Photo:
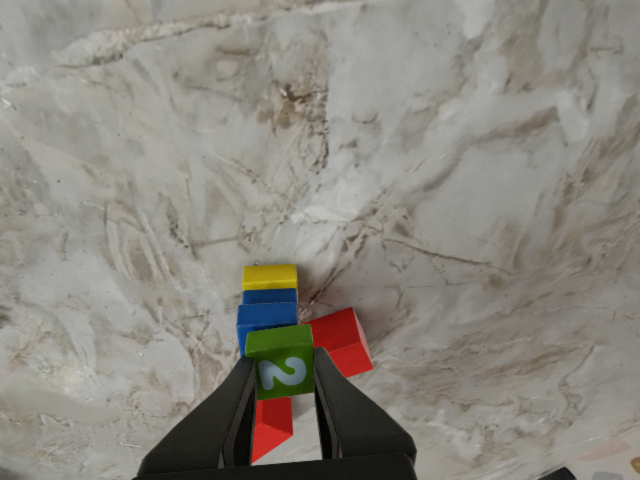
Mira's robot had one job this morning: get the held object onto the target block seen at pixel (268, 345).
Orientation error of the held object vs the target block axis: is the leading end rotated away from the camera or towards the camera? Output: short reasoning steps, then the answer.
If it were straight, the held object would be seen about 51° from end-on
It's seen about 40° from end-on
Its tail end leans 51 - 40 = 11° towards the camera, so its leading end points away from the camera
Answer: Away
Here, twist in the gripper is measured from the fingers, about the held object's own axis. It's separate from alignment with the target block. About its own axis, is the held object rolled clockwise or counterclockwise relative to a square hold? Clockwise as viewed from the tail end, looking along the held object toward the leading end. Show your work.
Across its leading end, its midline runs from (252, 356) to (313, 347)
Square in the fingers, that would run from (251, 353) to (314, 349)
So it's rolled about 6° counterclockwise
Answer: Counterclockwise
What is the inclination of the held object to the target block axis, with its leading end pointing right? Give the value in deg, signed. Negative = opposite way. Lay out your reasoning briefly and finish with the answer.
Leading end at (283, 351)
10 mm back along its center line: (283, 366)
If it were straight, that would be at (283, 369)
The difference has a component of 0.6 px left
At about 2.28 px/mm, that's 0.6 / 2.28 = 0.3 mm
Its tail end leans asin(0.3 / 10) = 2° that way, so its leading end points right
Answer: 2
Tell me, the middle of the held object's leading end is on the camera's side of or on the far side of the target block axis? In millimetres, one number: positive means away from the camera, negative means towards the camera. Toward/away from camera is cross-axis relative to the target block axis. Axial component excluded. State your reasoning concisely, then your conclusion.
Leading end at (283, 351), target block at (268, 345)
Gap along the axis ≈ 4.8 mm
Pushed straight on, it lands at (282, 343)
Its miss has a component of 0.9 px towards the camera
Scale that way ≈ 1.41 px/mm
Offset = 0.9 / 1.41 = 0.6 mm
Answer: -0.6
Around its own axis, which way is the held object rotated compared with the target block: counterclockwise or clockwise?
Counterclockwise
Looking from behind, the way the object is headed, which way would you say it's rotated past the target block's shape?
Counterclockwise.
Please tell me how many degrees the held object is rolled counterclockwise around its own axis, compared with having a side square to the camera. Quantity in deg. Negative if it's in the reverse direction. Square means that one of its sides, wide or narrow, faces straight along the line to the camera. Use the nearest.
8
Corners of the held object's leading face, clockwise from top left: (246, 330), (310, 322), (317, 370), (257, 379)
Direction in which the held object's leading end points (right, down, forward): [-0.09, -0.40, 0.91]
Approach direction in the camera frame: [-0.11, -0.57, 0.82]
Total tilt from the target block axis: 11 degrees
